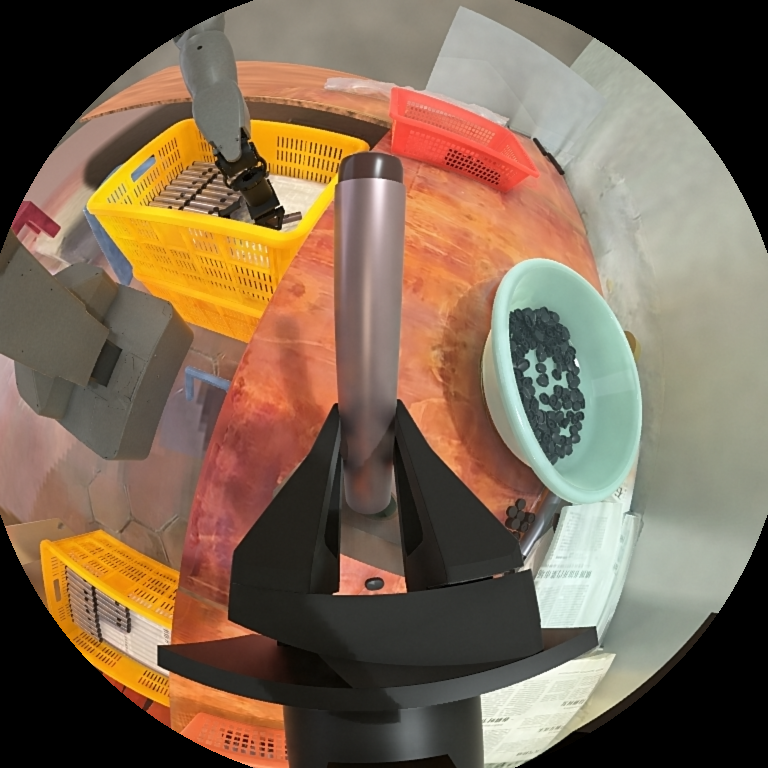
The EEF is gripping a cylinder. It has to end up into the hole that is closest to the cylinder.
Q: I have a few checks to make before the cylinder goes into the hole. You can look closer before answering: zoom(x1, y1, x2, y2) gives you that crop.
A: zoom(260, 320, 500, 560)
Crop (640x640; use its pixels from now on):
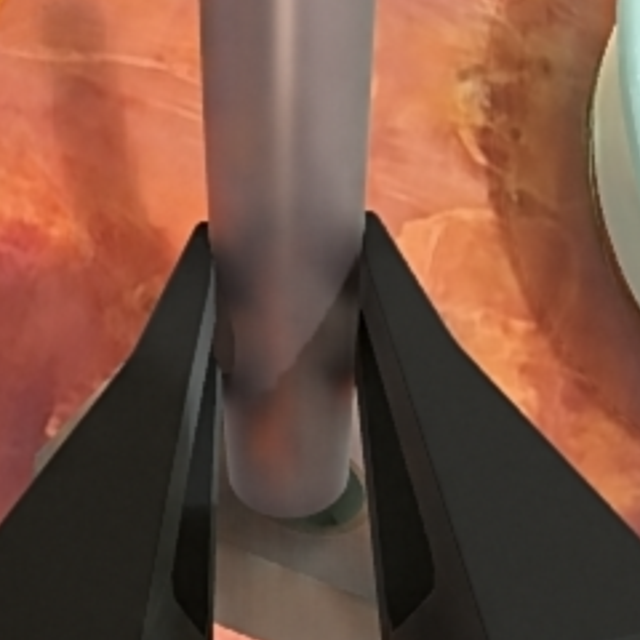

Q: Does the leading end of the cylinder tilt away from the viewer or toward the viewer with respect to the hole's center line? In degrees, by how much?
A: Away, 13 deg

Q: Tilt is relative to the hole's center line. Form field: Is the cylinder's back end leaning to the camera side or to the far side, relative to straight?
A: The back end leans 13° to the camera side.

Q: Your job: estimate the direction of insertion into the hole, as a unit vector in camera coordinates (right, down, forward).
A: [-0.33, 0.90, 0.28]

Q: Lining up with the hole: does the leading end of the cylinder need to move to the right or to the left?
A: Right

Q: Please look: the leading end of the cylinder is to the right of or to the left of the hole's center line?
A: Left

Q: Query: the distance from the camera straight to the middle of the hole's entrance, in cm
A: 15.4 cm

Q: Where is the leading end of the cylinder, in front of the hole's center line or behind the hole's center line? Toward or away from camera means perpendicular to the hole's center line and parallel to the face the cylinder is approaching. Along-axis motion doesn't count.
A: In front

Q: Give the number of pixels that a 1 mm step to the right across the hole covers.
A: 5.0

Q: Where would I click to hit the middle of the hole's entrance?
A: (303, 480)

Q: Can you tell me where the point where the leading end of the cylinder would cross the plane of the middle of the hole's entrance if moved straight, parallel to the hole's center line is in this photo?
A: (279, 493)

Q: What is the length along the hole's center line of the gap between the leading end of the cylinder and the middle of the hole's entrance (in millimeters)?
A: 6.1 mm

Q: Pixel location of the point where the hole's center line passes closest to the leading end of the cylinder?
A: (313, 458)

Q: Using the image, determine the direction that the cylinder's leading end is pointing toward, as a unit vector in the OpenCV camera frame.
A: [-0.03, 0.89, 0.45]

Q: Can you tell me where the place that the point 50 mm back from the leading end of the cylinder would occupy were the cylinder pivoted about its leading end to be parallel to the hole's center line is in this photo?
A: (383, 243)

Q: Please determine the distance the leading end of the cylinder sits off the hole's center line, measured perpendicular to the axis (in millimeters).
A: 7.5 mm
